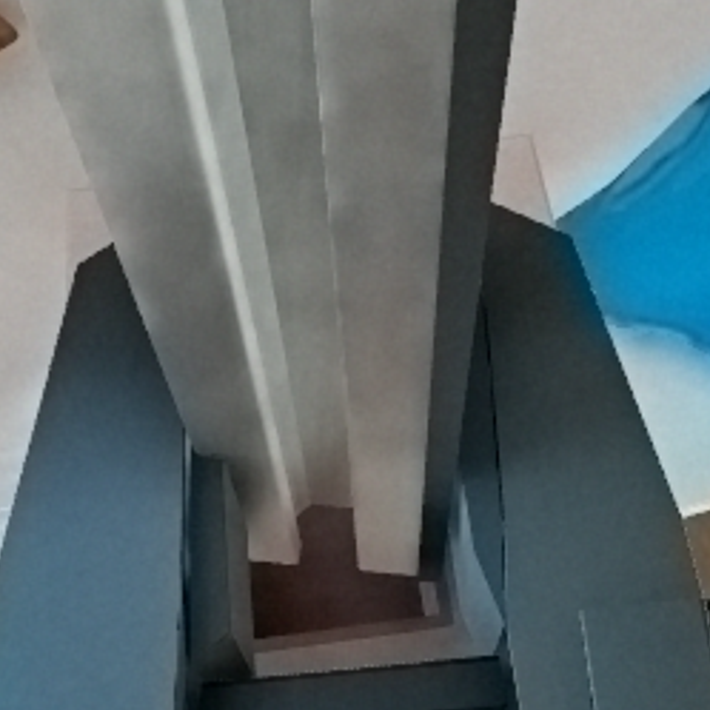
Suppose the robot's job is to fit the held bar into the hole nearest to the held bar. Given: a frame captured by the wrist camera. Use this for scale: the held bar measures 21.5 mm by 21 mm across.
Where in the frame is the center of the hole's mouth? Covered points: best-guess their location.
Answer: [314, 519]
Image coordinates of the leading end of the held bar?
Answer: [347, 467]
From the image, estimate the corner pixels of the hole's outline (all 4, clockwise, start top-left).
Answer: [199, 432], [405, 402], [439, 613], [211, 651]
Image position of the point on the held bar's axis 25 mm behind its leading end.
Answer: [339, 385]
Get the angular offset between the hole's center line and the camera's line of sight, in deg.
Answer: 19
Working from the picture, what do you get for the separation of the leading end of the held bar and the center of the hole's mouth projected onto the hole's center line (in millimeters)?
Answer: 15.0
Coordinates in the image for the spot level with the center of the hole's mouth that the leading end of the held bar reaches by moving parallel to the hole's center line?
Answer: [348, 517]
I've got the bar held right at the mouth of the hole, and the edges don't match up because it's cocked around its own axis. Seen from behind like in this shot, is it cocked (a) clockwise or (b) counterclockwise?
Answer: a
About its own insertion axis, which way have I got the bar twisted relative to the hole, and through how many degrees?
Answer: Clockwise, through 14 degrees.
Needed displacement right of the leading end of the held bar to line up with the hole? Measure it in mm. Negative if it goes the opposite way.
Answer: -3.9
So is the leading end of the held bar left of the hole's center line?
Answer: No
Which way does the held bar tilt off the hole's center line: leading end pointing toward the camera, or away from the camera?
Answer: Away
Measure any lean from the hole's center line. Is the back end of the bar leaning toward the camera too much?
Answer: Yes
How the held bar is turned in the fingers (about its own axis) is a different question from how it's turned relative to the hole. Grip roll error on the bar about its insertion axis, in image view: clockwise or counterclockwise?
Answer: clockwise
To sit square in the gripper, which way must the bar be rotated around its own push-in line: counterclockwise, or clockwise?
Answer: It must be rotated counterclockwise, by 10 degrees.
